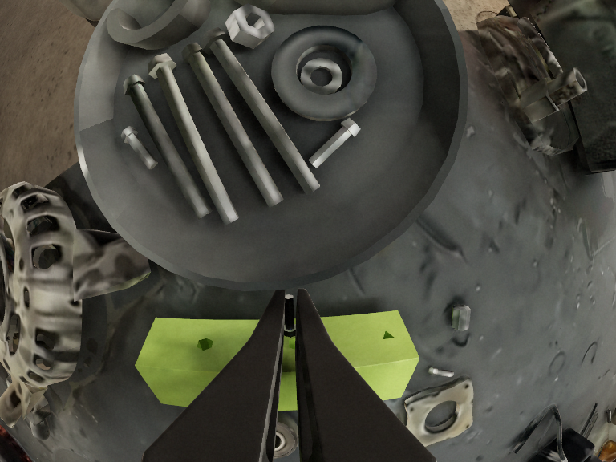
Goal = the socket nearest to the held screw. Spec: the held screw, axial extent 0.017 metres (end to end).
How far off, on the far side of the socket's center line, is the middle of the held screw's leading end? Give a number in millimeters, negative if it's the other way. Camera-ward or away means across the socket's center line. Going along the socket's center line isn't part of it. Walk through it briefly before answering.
Leading end at (290, 333), socket at (296, 344)
Gap along the axis ≈ 9.5 mm
Pushed straight in, it lands at (291, 348)
Its miss has a component of 4.4 px toward the camera
Scale that way ≈ 1.81 px/mm
Offset = 4.4 / 1.81 = 2.4 mm
Final answer: -2.4
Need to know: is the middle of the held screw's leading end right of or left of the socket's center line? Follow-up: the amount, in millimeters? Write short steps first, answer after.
Leading end at (290, 333), socket at (296, 344)
Gap along the axis ≈ 9.5 mm
Pushed straight in, it lands at (291, 348)
Its miss has a component of 5.8 px left
Scale that way ≈ 2.4 px/mm
Offset = 5.8 / 2.4 = 2.4 mm
Final answer: left, 2.4 mm
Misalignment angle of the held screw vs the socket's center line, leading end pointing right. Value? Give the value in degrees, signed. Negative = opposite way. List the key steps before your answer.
Leading end at (290, 333)
10 mm back along its center line: (289, 312)
If it were straight, that would be at (289, 315)
The difference has a component of 0.1 px left
At about 2.69 px/mm, that's 0.1 / 2.69 = 0.0 mm
Its rear end leans asin(0.0 / 10) = 0° that way
Final answer: 0
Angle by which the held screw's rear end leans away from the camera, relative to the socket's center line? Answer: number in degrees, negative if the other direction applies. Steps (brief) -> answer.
If it were straight, the held screw would be seen about 42° from end-on
It's seen about 55° from end-on
Its rear end leans 55 - 42 = 13° away from the camera, so its leading end points toward the camera
Final answer: 13
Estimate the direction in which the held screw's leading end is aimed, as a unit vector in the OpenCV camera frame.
[0.02, 0.97, 0.24]
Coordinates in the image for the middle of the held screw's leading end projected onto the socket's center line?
(296, 328)
